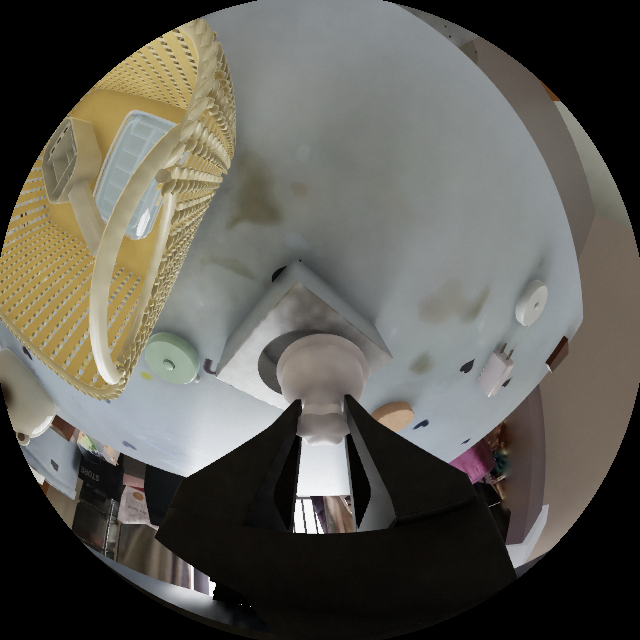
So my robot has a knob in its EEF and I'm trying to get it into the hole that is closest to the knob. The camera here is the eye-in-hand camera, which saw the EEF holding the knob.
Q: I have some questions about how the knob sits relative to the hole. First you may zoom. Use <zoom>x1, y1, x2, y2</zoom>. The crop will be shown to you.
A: <zoom>280, 260, 470, 450</zoom>
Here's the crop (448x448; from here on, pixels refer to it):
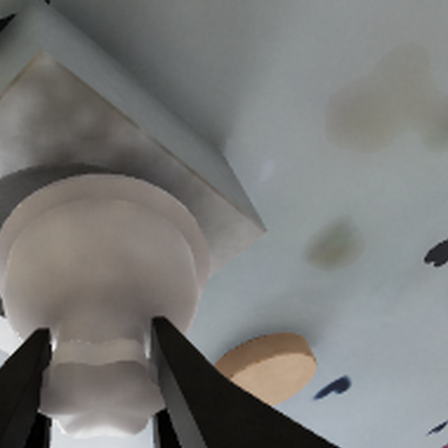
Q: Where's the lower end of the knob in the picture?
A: (100, 266)
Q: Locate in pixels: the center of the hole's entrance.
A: (60, 256)
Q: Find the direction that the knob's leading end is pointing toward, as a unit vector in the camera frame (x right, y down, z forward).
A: [0.01, -0.41, 0.91]
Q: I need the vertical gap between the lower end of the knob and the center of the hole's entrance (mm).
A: 5.8 mm
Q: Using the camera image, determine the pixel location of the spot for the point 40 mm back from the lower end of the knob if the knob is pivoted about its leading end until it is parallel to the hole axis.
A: (129, 408)
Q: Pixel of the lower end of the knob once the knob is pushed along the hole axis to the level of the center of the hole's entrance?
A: (97, 250)
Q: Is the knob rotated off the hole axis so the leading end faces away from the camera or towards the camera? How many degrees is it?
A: Away, 9°
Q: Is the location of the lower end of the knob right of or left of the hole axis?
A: Right
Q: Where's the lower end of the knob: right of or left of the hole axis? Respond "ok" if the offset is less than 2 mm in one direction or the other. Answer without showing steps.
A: Right
